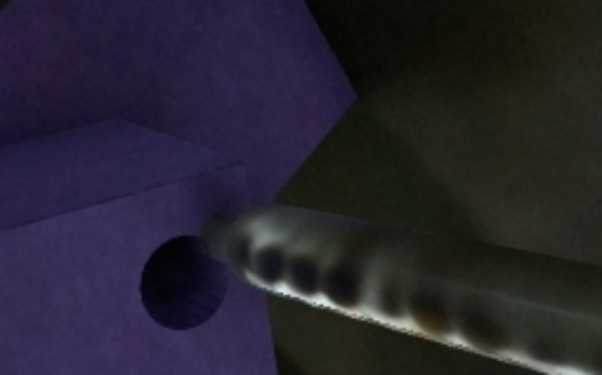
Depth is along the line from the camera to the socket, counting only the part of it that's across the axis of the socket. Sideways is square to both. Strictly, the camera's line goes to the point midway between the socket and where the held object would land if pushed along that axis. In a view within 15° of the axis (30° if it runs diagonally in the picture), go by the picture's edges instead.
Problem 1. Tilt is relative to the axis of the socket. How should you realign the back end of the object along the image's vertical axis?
Tilt it down
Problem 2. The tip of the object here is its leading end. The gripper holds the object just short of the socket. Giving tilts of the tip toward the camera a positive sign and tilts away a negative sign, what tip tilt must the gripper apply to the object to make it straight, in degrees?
+7°
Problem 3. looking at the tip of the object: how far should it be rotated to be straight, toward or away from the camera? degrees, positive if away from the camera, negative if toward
-7°
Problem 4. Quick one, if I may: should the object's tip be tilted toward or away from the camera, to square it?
Toward
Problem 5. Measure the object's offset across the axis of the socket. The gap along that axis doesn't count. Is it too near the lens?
No
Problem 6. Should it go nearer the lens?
Yes
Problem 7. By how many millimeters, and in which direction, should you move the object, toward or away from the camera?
1.3 mm toward the camera
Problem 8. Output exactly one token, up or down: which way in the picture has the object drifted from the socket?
up
